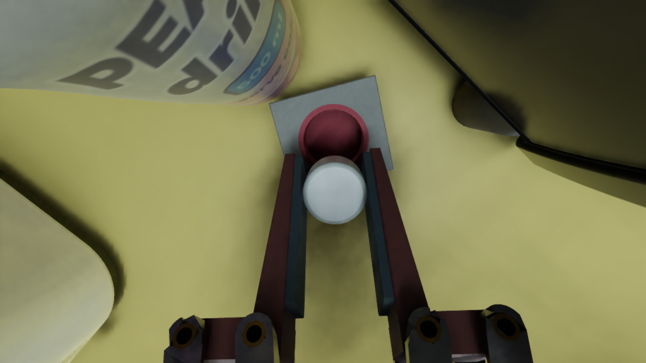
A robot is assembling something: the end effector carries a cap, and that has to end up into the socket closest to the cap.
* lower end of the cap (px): (334, 183)
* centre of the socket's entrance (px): (333, 140)
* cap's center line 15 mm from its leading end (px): (334, 191)
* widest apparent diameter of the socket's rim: 61 px
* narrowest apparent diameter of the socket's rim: 60 px
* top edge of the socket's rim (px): (333, 109)
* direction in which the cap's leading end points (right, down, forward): [0.04, -0.20, 0.98]

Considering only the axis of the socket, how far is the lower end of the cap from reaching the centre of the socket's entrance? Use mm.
Can't tell exactly when looking along the axis: about 6 to 21 mm. A side view would help.
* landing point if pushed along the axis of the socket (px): (334, 175)

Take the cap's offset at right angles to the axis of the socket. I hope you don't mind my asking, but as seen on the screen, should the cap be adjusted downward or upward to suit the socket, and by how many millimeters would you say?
Upward, 18.4 mm
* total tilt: 2°
